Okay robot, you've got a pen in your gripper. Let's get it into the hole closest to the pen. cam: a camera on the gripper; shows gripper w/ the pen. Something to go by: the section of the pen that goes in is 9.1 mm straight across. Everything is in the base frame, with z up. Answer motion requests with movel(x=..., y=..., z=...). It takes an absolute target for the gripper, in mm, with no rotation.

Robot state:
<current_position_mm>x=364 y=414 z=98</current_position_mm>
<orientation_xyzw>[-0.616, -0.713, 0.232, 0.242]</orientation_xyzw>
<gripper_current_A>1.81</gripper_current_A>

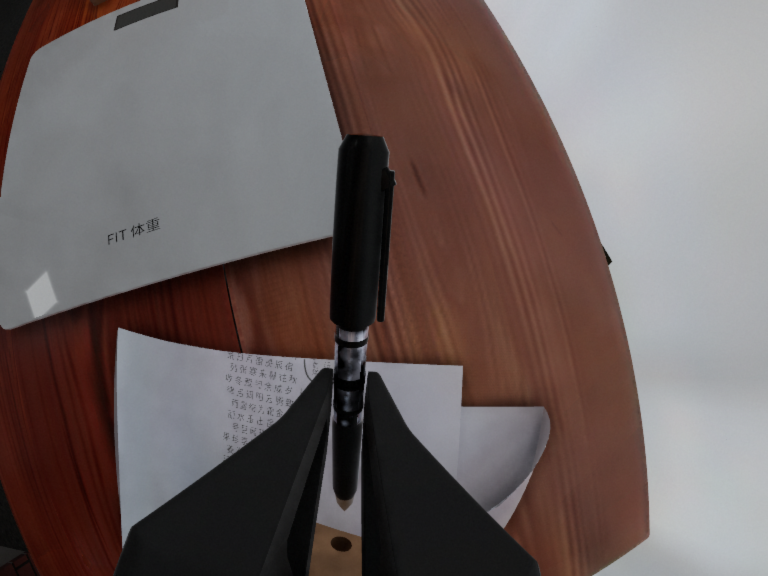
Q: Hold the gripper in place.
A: movel(x=364, y=414, z=98)
